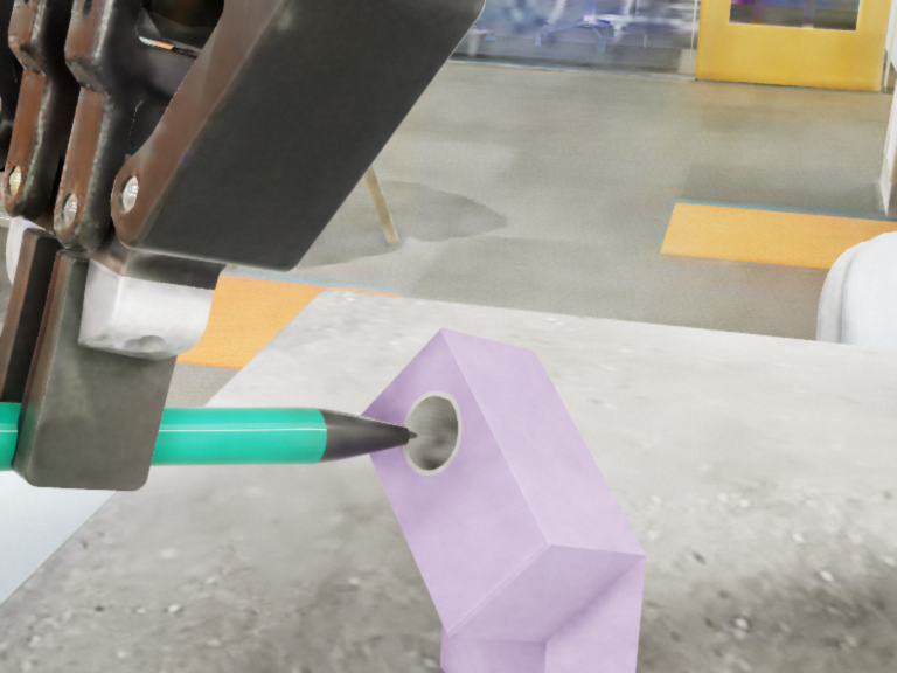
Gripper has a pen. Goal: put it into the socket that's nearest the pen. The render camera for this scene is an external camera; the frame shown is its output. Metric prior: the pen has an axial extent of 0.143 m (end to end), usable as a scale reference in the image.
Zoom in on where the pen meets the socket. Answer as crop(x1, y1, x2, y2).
crop(270, 320, 500, 550)
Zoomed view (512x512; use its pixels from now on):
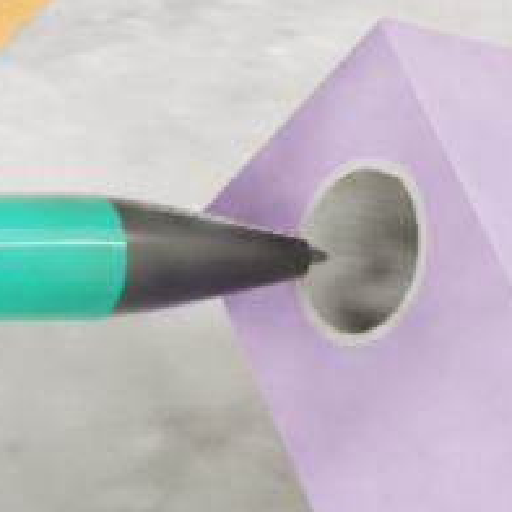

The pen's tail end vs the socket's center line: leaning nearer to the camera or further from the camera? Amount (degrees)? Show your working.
If it were straight, the pen would be seen about 47° from end-on
It's seen about 54° from end-on
Its tail end leans 54 - 47 = 7° further from the camera, so its leading end points nearer to the camera
=> further, 7°

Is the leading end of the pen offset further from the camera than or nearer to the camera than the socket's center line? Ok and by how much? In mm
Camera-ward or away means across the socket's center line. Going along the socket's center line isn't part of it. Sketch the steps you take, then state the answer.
Leading end at [325, 256], socket at [360, 249]
Gap along the axis ≈ 1.7 mm
Pushed straight in, it lands at [339, 258]
Its miss has a component of 19.7 px further from the camera
Scale that way ≈ 7.79 px/mm
Offset = 19.7 / 7.79 = 2.5 mm
=> further, 2.5 mm

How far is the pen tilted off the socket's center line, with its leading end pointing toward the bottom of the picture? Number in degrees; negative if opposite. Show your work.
Leading end at [325, 256]
20 mm back along its center line: [134, 257]
If it were straight, that would be at [155, 226]
The difference has a component of 34.0 px toward the bottom of the picture
At about 11.87 px/mm, that's 34.0 / 11.87 = 2.9 mm
Its tail end leans asin(2.9 / 20) = 8° that way, so its leading end points toward the top of the picture
=> -8

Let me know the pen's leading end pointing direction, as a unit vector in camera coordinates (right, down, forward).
[0.80, 0.04, 0.60]

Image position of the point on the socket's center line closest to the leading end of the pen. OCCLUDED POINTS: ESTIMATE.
[347, 246]
